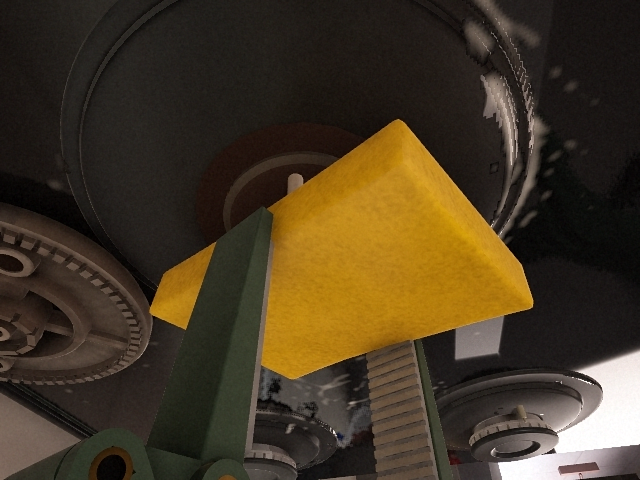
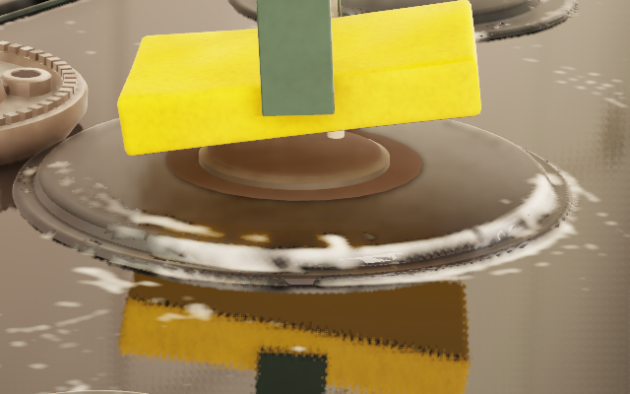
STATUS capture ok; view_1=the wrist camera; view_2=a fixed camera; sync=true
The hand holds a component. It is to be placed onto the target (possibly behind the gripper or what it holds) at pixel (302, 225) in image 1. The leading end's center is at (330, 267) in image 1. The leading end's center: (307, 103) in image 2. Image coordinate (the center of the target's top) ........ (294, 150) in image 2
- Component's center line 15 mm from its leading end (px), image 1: (328, 299)
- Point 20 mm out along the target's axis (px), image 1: (303, 259)
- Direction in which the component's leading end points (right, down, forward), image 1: [0.07, -0.76, 0.65]
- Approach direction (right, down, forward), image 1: [-0.04, -0.69, 0.73]
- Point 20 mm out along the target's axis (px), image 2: (295, 95)
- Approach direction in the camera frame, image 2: [-0.02, 0.95, 0.31]
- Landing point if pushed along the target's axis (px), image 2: (306, 159)
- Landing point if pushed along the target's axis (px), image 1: (327, 232)
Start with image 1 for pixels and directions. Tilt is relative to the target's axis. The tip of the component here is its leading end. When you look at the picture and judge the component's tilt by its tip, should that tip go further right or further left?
The tip should go further left.
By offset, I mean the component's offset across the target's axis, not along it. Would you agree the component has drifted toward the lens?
No
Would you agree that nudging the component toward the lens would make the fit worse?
No
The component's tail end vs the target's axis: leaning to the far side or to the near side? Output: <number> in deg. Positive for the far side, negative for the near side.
6
